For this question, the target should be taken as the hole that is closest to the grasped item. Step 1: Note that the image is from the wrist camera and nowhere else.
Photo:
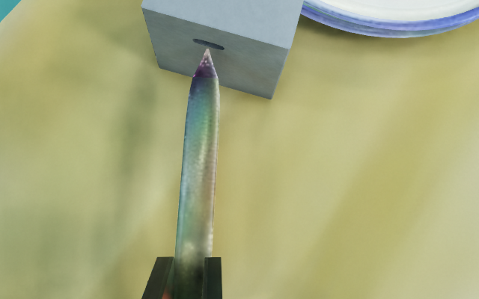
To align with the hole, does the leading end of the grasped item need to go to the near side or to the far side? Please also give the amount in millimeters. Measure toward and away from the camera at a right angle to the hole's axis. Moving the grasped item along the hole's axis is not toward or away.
1.0 mm to the near side
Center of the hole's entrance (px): (208, 44)
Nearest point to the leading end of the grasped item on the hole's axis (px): (207, 47)
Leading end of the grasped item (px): (207, 48)
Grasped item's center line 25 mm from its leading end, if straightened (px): (191, 96)
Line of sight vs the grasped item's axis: 62 deg
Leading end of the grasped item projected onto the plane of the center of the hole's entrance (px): (208, 45)
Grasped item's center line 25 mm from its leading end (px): (203, 98)
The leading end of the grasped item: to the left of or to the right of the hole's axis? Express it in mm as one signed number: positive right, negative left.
0.3
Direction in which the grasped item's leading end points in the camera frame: [0.05, -0.97, 0.24]
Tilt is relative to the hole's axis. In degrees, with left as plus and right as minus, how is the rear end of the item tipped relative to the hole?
-13°
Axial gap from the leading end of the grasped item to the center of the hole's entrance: 1.7 mm
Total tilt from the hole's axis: 13 deg
